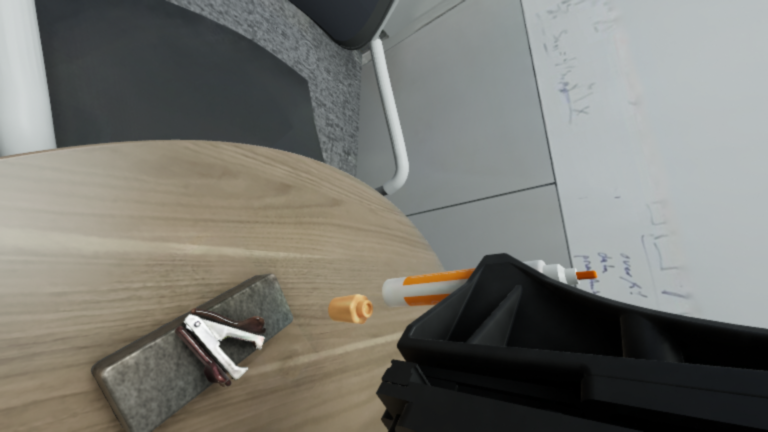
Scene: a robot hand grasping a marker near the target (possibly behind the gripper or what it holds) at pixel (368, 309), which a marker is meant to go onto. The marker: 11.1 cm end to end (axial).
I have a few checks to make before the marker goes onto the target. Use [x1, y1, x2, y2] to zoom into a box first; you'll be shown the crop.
[340, 220, 460, 340]
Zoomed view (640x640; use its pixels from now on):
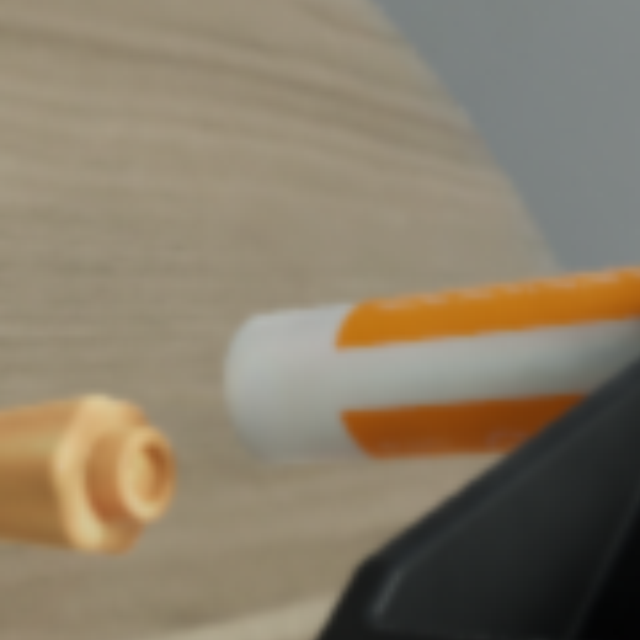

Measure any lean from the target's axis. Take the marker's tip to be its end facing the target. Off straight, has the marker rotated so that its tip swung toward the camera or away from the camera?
Away from the camera

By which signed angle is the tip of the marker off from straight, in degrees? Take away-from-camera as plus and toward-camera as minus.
+3°

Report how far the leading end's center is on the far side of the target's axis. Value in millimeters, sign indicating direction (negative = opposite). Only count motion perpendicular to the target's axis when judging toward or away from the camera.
8.4

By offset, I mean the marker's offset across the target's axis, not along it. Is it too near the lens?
No

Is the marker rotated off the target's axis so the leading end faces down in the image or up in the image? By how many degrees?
2 degrees down

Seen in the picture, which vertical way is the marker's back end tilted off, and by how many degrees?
Up, 2°

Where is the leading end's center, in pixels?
(268, 389)

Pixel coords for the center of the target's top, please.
(150, 475)

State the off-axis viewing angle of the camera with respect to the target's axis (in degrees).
49

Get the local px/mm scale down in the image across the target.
8.8

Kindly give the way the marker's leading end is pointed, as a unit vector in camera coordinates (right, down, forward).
[-0.76, 0.23, 0.61]

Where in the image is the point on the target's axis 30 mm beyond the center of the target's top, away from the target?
(361, 473)

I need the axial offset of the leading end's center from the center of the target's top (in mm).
11.8

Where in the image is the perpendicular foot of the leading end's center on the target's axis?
(228, 474)

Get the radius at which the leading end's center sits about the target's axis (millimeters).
12.7
